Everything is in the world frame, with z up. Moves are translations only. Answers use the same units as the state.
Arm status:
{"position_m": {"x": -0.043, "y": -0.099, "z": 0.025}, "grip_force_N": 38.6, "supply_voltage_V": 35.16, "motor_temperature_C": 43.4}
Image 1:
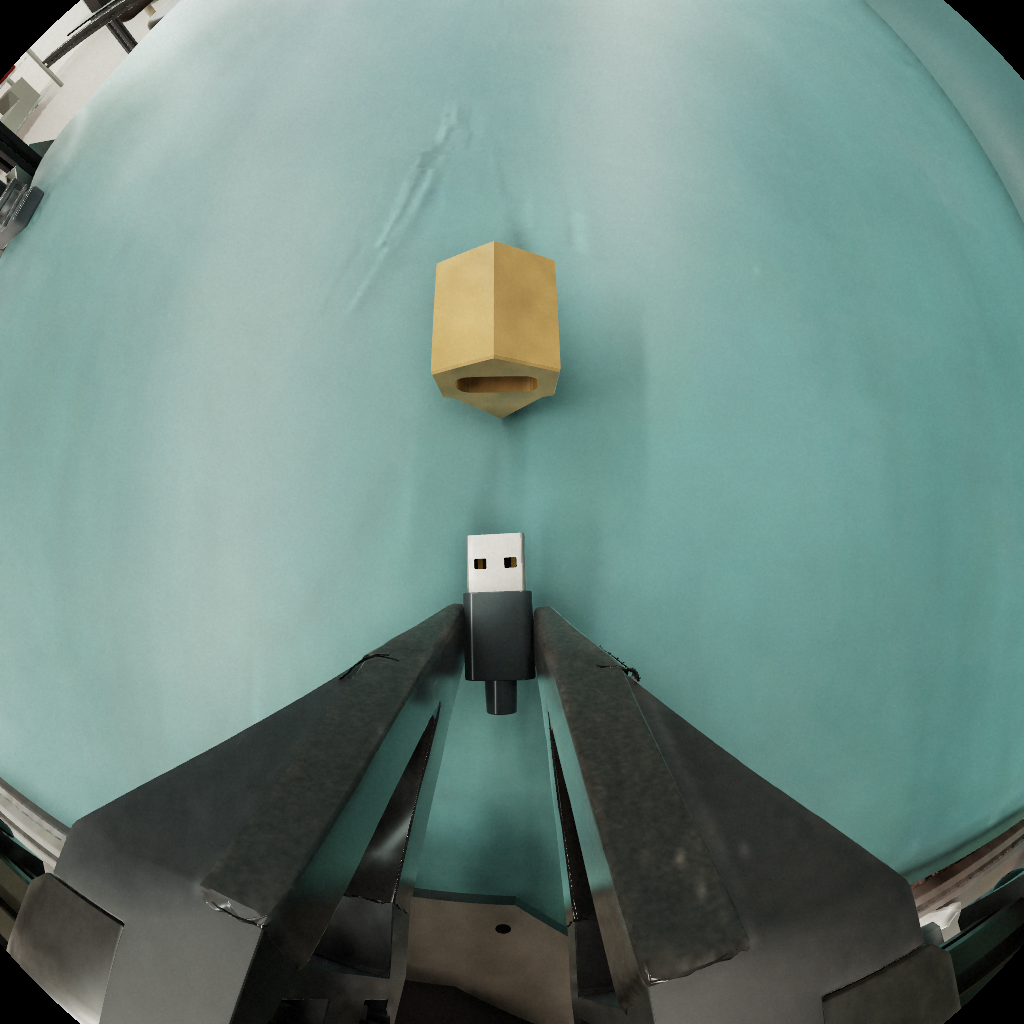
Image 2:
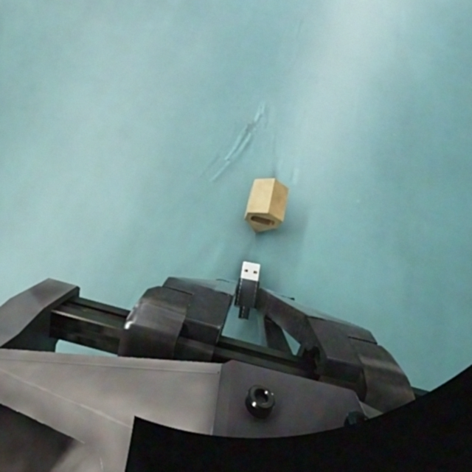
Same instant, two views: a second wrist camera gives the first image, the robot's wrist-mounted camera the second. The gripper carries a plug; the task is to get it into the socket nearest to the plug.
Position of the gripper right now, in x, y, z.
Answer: {"x": -0.043, "y": -0.099, "z": 0.025}
